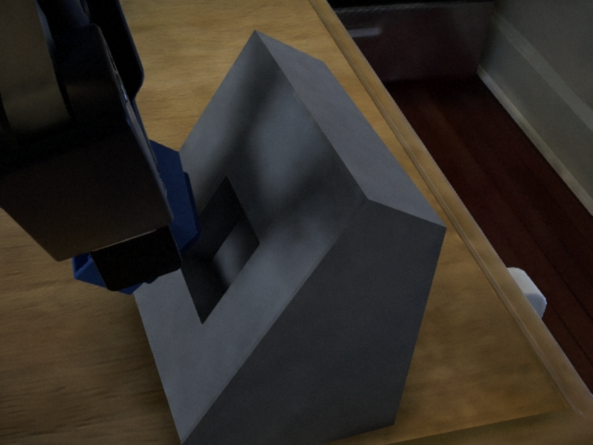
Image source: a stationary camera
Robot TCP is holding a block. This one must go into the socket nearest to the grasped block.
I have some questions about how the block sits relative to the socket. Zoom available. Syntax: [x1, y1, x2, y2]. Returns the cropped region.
[90, 60, 370, 340]
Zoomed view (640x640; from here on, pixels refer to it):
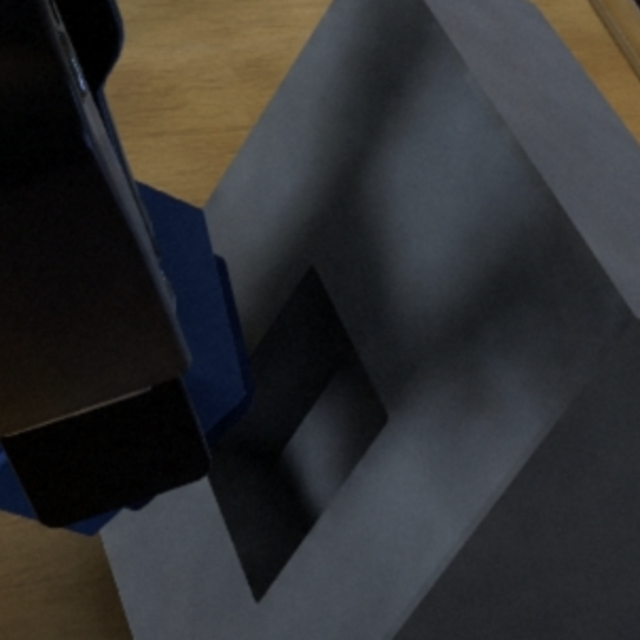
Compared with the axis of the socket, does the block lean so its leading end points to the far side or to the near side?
far side
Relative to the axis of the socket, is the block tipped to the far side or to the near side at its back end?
near side
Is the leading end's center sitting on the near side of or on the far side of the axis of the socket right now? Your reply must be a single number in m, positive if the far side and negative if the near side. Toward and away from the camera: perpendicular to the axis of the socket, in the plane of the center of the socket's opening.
0.0044
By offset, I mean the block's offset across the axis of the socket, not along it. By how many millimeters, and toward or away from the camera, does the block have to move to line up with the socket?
4.4 mm toward the camera.
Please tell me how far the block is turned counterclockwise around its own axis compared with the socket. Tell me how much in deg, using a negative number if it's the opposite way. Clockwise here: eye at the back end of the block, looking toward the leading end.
-11
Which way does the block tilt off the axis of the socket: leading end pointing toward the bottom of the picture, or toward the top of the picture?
down
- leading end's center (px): (178, 383)
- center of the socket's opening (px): (285, 430)
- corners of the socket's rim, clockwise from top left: (312, 262), (390, 418), (256, 606), (193, 441)
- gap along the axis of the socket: 0.0147 m
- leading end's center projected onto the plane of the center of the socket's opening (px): (272, 409)
